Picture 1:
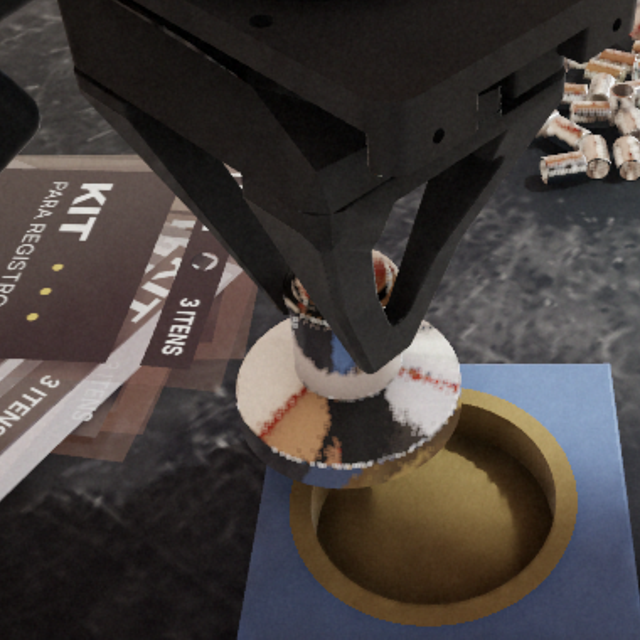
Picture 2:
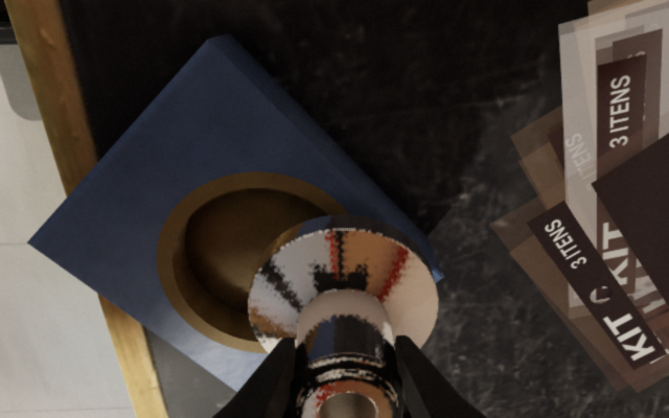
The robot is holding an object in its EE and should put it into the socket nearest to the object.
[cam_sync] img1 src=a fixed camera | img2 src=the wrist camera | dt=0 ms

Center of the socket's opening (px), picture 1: (434, 494)
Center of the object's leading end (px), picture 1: (351, 399)
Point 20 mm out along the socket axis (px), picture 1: (431, 445)
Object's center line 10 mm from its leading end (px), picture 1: (349, 372)
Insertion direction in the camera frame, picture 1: [-0.01, 0.73, 0.68]
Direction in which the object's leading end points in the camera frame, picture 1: [-0.04, 0.75, 0.66]
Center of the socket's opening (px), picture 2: (263, 271)
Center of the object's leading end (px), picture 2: (342, 295)
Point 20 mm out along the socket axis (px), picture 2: (255, 306)
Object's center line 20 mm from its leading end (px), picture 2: (344, 341)
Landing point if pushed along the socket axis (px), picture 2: (341, 265)
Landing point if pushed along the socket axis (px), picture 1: (356, 442)

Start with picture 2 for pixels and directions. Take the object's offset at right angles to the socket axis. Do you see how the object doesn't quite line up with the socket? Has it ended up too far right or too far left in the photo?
It's ended up too far right.

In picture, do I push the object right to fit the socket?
No

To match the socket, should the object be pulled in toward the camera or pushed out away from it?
Pushed out

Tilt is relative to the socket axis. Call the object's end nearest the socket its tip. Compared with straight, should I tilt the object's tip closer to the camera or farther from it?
Farther from the camera.

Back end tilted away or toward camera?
away
